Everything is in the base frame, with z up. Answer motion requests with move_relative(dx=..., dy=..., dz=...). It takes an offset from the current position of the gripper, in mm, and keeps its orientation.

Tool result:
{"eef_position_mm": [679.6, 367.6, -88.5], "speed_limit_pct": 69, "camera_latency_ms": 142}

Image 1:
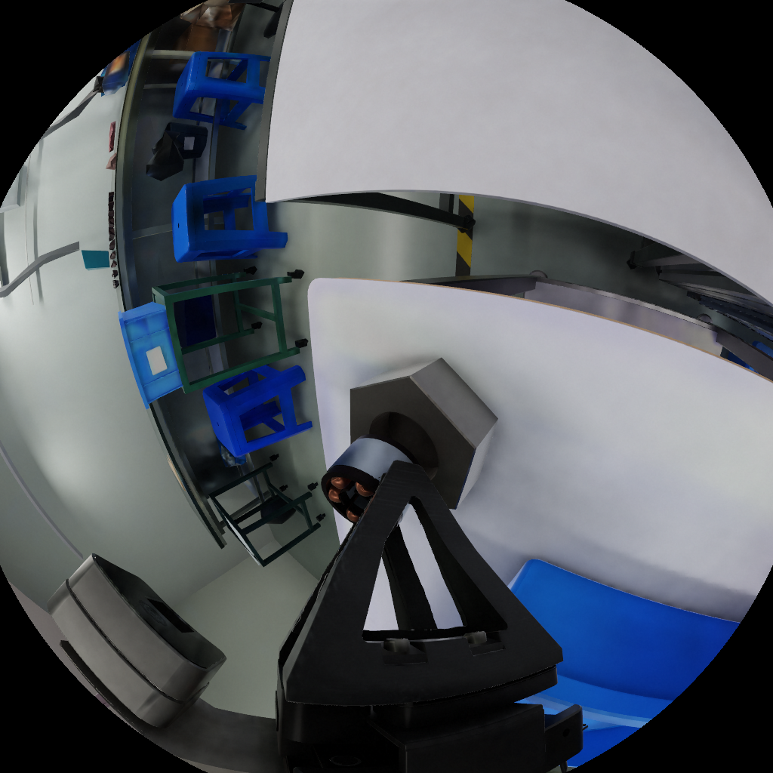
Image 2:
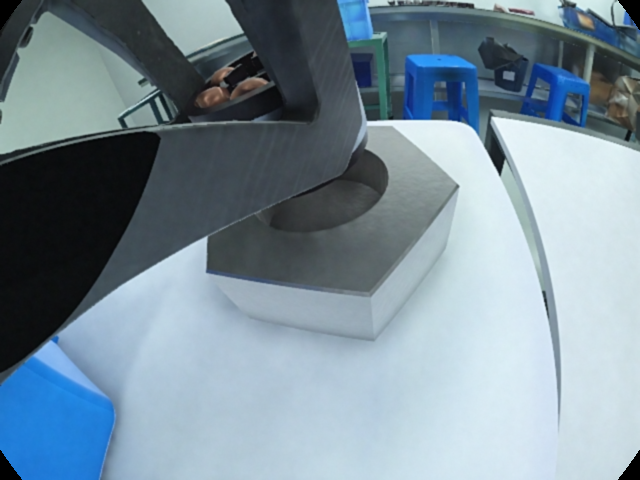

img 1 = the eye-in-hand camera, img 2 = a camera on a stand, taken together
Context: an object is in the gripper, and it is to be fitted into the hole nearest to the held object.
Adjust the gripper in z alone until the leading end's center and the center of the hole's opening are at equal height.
move_relative(dx=0.0, dy=0.0, dz=-10.8)
